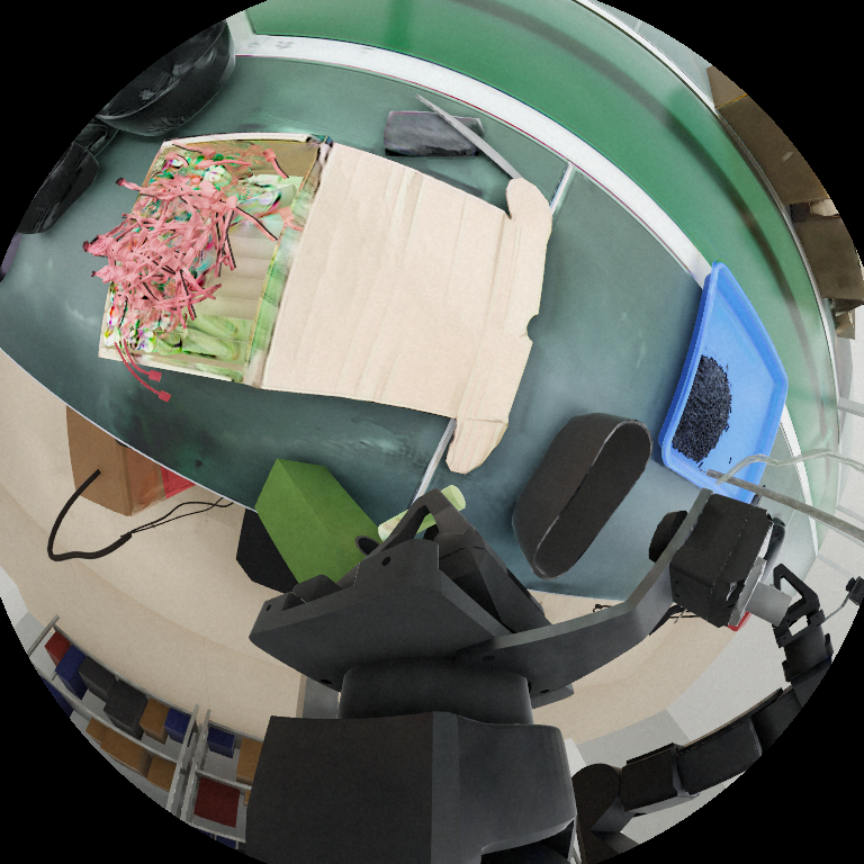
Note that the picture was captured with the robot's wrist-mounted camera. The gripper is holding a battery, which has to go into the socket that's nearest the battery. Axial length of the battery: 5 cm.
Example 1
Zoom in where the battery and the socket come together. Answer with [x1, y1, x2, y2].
[330, 480, 450, 600]
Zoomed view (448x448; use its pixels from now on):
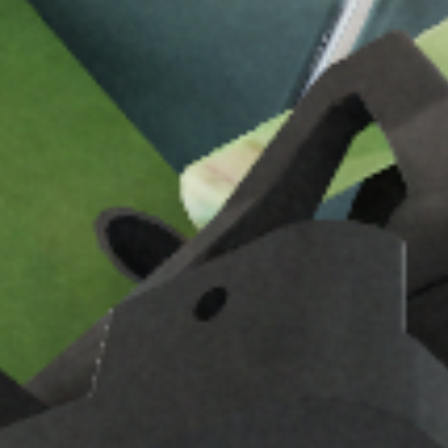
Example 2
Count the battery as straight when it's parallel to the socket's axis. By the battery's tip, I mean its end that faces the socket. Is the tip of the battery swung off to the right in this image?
No.
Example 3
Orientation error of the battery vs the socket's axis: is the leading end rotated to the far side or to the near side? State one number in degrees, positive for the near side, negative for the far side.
-5.8
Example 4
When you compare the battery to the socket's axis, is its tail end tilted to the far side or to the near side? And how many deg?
Near side, 5.8°
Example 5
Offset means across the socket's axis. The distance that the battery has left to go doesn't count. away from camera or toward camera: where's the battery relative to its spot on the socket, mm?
away from camera, 3.7 mm
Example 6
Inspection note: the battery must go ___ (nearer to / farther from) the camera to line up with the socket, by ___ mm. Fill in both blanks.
Nearer to, 3.7 mm
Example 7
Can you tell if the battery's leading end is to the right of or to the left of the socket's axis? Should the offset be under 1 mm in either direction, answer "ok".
Right
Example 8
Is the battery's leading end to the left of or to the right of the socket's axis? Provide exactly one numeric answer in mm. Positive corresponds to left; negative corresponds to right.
-2.6
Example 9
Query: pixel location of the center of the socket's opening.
(154, 253)
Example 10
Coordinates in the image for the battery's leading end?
(205, 208)
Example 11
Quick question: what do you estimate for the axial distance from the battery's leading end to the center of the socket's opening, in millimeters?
9.6 mm
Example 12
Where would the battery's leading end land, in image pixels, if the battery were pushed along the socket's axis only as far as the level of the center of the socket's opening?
(175, 253)
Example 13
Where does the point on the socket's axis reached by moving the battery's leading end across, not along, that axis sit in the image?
(184, 208)
